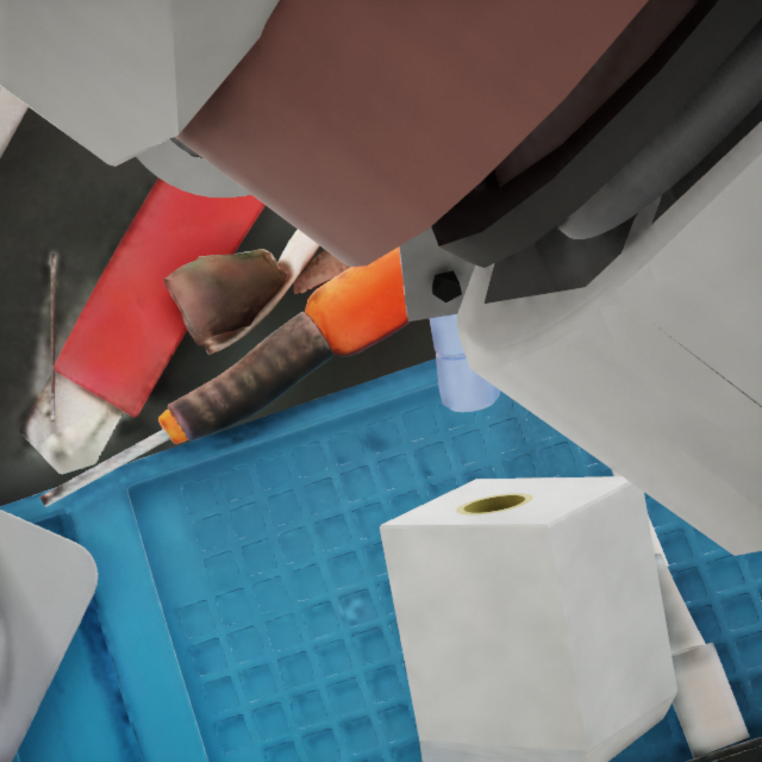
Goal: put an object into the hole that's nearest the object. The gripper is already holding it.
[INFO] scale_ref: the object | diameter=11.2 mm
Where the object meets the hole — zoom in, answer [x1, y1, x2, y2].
[400, 350, 620, 570]
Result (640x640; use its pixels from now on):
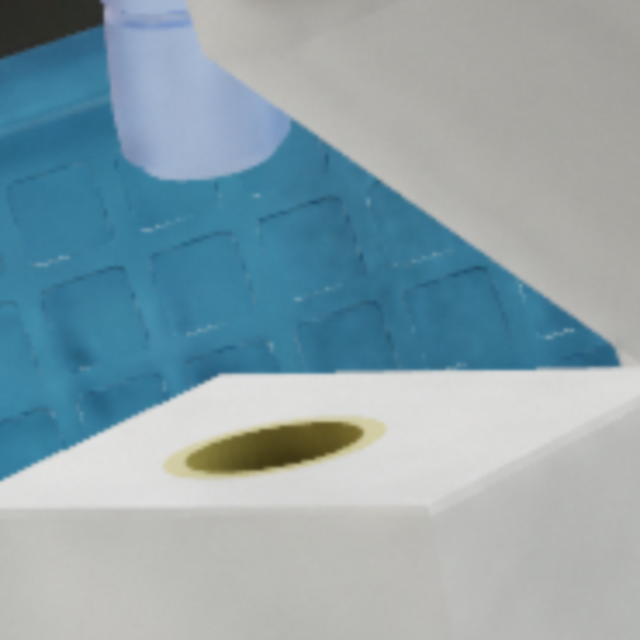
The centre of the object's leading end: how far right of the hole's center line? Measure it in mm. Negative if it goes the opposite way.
-0.8
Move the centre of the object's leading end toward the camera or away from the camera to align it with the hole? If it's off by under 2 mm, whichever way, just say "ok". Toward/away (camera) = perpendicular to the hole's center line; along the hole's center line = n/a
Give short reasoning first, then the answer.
Leading end at (209, 157), hole at (274, 447)
Gap along the axis ≈ 20.2 mm
Pushed straight in, it lands at (264, 460)
Its miss has a component of 11.4 px toward the camera
Scale that way ≈ 3.46 px/mm
Offset = 11.4 / 3.46 = 3.3 mm
So: away
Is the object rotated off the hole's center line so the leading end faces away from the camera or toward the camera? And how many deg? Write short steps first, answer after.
Leading end at (209, 157)
10 mm back along its center line: (185, 9)
If it were straight, that would be at (182, 5)
The difference has a component of 3.5 px toward the camera
At about 2.58 px/mm, that's 3.5 / 2.58 = 1.4 mm
Its back end leans asin(1.4 / 10) = 8° that way, so its leading end points away from the camera
So: away, 8 degrees
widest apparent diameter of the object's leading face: 170 px
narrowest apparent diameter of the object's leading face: 53 px
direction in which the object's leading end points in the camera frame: [0.17, 0.94, 0.30]
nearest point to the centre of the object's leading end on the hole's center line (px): (220, 145)
